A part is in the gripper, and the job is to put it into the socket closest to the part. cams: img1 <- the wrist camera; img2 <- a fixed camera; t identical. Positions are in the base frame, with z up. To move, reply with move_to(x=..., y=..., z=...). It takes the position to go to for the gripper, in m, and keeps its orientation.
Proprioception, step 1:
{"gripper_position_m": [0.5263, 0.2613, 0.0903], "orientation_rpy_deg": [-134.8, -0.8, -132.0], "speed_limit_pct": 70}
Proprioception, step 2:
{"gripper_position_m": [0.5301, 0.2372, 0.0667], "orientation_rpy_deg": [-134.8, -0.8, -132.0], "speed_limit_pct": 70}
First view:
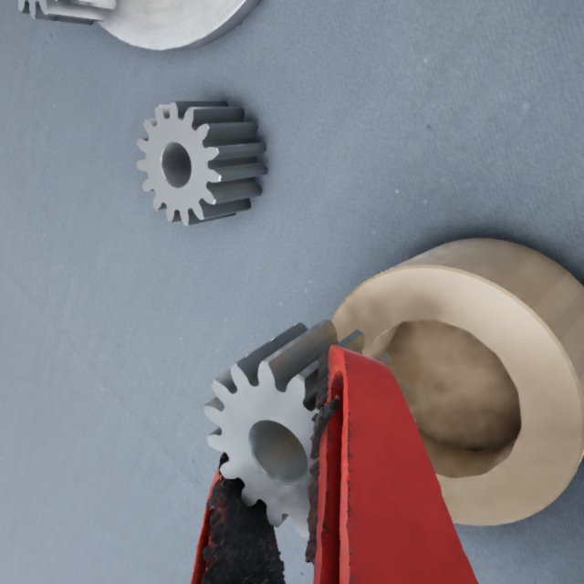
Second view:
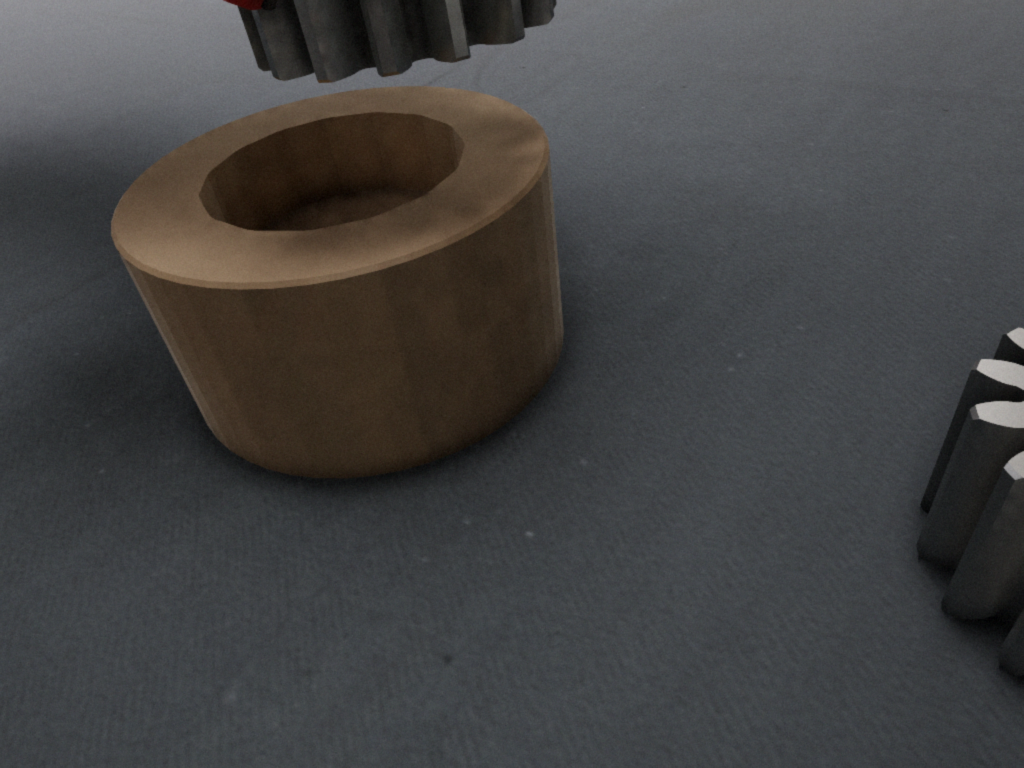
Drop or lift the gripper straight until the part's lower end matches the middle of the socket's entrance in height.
move_to(x=0.5301, y=0.2372, z=0.0470)
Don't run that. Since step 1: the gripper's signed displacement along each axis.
[0.0038, -0.0241, -0.0236]
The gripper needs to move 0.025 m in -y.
move_to(x=0.5301, y=0.2122, z=0.0667)
